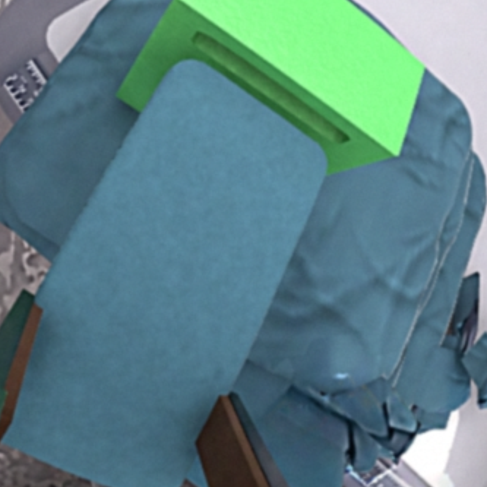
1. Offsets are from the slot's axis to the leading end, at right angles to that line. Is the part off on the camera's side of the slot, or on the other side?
the other side

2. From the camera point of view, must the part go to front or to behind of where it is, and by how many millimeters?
To front, 2 mm

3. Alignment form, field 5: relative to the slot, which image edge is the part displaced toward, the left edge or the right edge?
Left edge

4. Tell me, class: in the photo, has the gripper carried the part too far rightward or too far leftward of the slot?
It has carried it too far leftward.
